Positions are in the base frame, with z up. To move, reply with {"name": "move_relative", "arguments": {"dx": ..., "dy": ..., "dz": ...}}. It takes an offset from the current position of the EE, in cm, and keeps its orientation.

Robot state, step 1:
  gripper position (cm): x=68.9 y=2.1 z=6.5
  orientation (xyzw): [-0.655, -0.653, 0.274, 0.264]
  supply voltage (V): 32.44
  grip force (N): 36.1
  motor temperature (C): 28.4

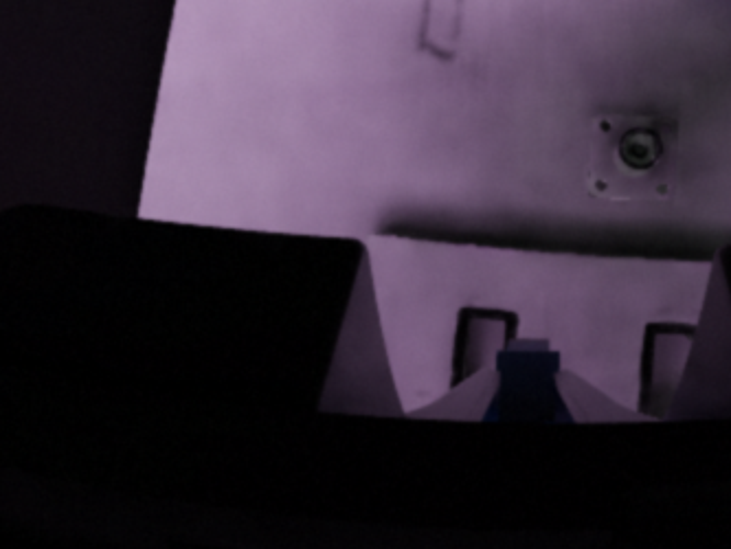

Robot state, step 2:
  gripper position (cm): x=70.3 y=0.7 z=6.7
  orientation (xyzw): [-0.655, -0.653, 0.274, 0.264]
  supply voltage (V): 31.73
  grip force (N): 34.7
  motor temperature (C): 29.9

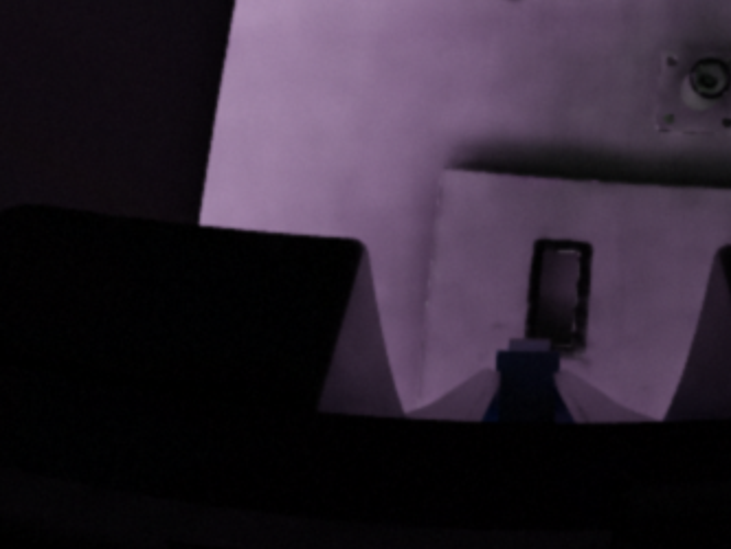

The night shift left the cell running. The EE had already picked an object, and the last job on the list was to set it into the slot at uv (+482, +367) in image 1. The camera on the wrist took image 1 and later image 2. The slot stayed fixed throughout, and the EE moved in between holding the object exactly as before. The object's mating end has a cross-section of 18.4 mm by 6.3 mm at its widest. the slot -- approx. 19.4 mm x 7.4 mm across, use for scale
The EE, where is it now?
x=70.3 y=0.7 z=6.7
